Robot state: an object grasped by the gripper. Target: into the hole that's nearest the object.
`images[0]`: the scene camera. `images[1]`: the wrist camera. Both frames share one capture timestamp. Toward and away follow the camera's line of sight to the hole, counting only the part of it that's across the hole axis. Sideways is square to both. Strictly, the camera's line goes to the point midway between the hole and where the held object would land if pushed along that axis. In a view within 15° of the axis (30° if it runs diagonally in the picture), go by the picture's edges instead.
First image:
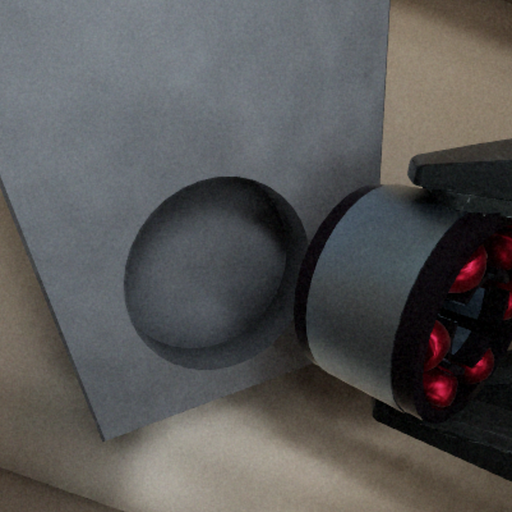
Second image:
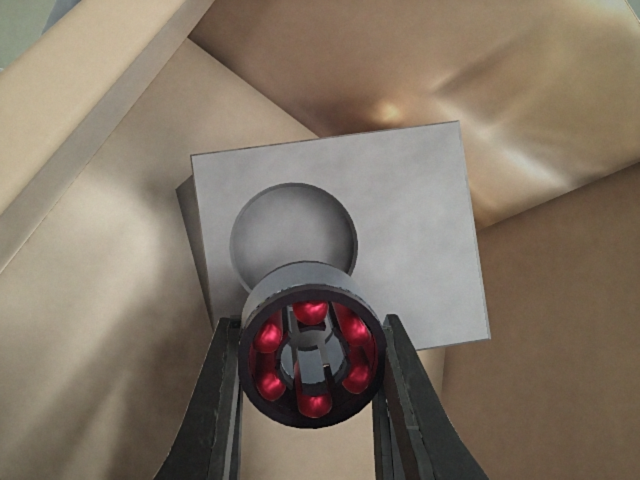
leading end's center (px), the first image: (360, 283)
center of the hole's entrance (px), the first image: (224, 283)
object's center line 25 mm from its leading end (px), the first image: (486, 326)
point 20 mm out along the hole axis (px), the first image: (270, 324)
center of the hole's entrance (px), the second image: (294, 246)
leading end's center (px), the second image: (306, 321)
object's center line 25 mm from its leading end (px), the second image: (314, 363)
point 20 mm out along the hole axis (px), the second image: (294, 246)
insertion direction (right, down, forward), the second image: [-0.06, 0.02, 1.00]
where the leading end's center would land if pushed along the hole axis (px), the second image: (304, 313)
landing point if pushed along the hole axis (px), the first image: (313, 255)
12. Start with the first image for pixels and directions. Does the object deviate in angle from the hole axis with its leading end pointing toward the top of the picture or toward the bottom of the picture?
down
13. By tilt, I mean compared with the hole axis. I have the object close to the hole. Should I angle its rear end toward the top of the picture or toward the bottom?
Bottom
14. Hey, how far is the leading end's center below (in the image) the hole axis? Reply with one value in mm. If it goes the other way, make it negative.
-15.2
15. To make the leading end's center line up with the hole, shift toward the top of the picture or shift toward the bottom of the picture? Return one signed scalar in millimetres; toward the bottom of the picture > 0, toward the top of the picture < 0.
15.2
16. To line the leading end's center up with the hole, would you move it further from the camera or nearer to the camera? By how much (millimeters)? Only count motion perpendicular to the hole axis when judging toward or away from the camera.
nearer, 14.4 mm
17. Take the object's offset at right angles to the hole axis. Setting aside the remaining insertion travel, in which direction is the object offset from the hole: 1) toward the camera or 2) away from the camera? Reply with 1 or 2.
2
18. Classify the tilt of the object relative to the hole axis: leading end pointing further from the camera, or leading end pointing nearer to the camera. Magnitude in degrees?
nearer, 10 deg
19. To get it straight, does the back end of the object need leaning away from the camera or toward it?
Toward the camera
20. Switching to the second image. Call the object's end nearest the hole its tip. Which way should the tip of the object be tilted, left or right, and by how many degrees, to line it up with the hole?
Right, 3 degrees
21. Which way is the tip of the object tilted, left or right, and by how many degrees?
Left, 3 degrees
